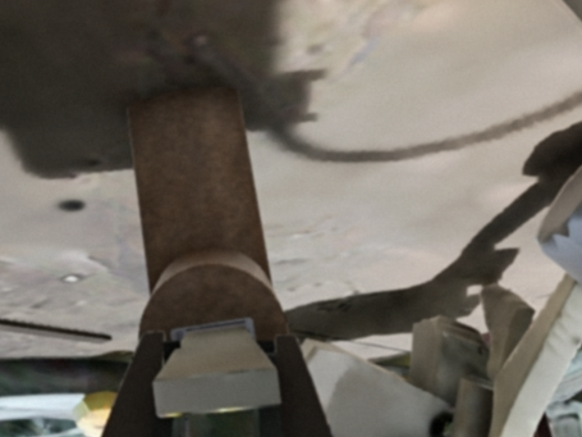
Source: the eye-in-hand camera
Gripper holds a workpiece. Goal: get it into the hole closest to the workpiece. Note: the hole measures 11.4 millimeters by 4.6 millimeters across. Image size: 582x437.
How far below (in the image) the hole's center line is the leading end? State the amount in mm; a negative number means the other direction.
0

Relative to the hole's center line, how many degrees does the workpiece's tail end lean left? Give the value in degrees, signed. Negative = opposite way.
0

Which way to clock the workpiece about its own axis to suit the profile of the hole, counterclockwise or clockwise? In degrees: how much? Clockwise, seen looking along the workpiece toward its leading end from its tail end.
1° counterclockwise

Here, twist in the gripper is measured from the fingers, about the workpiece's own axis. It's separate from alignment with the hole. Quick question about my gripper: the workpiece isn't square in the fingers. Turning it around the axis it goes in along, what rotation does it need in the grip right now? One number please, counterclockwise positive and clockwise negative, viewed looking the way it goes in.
-7°

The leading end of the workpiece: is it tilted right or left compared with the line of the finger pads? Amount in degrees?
1° left

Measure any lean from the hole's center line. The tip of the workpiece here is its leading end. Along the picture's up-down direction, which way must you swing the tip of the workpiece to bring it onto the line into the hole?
Upward

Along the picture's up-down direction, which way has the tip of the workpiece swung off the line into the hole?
Downward

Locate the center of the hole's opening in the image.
(213, 339)

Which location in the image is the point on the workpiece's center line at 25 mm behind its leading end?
(216, 360)

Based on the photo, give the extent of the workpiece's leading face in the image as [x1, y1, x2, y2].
[184, 325, 248, 357]

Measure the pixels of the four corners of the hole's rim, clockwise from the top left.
(175, 331), (247, 320), (251, 348), (180, 359)

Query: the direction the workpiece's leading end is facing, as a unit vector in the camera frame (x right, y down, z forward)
[0.00, 0.03, 1.00]

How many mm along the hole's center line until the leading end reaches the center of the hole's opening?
Hard to tell from nearly end-on: probably 0 to 10 mm. A side view would help.

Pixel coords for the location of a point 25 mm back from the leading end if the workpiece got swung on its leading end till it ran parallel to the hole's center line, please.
(216, 380)

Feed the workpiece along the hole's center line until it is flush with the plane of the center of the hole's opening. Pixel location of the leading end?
(216, 337)

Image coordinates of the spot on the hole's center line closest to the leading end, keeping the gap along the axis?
(213, 343)
